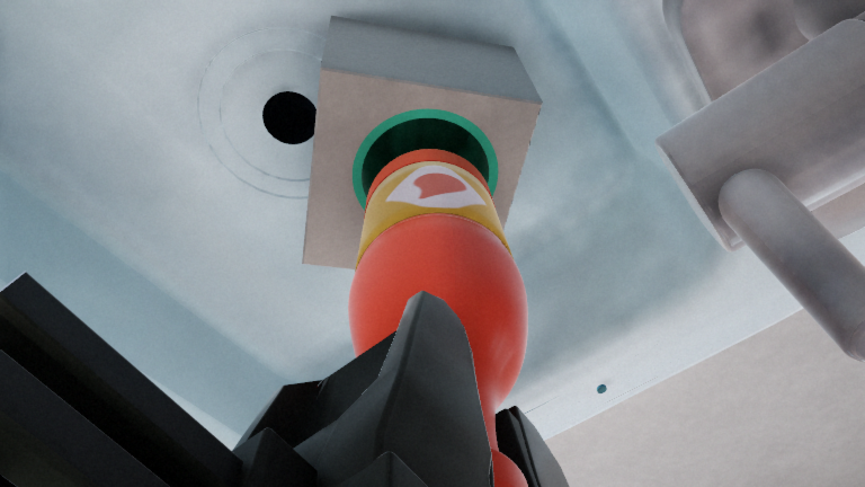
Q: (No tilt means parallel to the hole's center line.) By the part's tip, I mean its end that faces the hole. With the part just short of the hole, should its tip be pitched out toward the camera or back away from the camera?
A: Out toward the camera
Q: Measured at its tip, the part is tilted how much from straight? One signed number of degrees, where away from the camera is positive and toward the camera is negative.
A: +12°
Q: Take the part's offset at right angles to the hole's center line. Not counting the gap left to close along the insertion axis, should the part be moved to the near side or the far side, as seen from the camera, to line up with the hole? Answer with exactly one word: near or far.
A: near
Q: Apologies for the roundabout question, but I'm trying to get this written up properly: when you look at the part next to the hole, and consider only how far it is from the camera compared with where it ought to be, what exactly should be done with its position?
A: Move it closer to the camera
